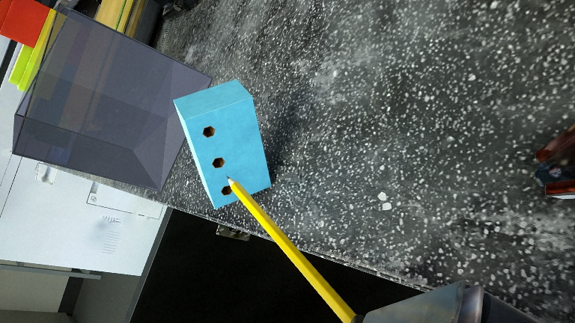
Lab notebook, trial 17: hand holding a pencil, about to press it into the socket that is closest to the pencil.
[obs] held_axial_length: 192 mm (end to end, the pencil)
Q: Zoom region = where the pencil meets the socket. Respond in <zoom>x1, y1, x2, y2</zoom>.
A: <zoom>180, 120, 280, 220</zoom>
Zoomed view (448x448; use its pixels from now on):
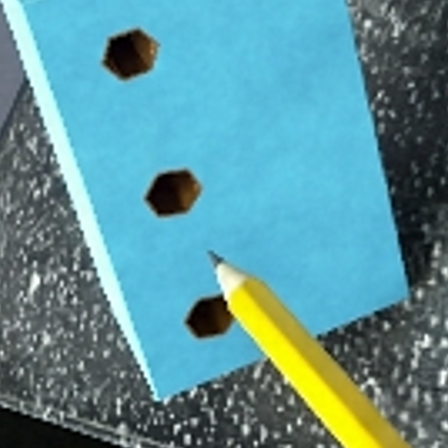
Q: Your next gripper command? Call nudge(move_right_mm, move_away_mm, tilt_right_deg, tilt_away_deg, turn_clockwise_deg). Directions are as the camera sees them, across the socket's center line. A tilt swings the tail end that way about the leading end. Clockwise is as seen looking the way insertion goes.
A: nudge(-0.3, -3.7, -7, 1, 0)
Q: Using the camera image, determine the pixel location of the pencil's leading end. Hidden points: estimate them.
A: [209, 252]
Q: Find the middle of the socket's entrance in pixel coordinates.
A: [173, 193]
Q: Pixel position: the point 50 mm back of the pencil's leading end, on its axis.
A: [357, 424]
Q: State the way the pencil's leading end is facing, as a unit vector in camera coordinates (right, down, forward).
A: [-0.52, -0.44, 0.73]
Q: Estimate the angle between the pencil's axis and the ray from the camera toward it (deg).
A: 38.3 degrees
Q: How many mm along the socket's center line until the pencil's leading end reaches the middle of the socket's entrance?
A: 13.3 mm
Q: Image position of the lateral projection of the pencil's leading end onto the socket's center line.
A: [198, 236]
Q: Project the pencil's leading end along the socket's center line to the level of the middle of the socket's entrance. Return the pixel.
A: [183, 208]
